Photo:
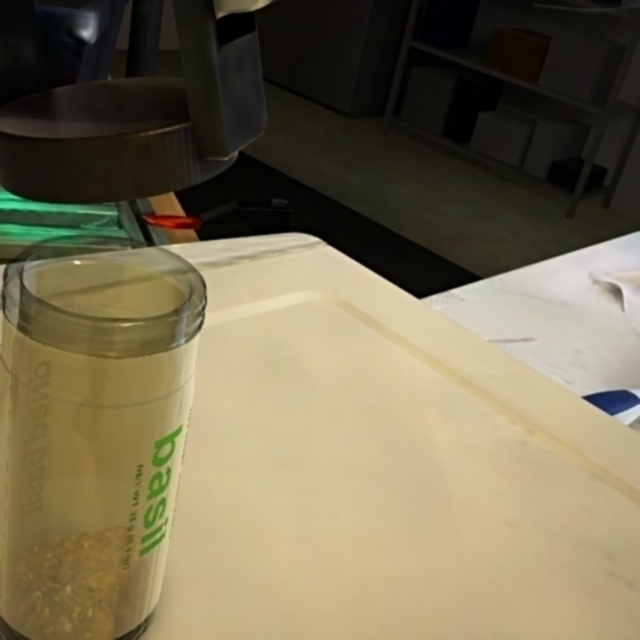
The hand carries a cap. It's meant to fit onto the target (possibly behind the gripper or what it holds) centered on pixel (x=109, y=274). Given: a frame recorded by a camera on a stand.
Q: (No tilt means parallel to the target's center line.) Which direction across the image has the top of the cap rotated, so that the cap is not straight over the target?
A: Left
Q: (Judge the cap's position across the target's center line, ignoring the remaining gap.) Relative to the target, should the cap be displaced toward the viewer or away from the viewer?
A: Toward the viewer
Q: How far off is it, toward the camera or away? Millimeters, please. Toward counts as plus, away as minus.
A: -3.3 mm
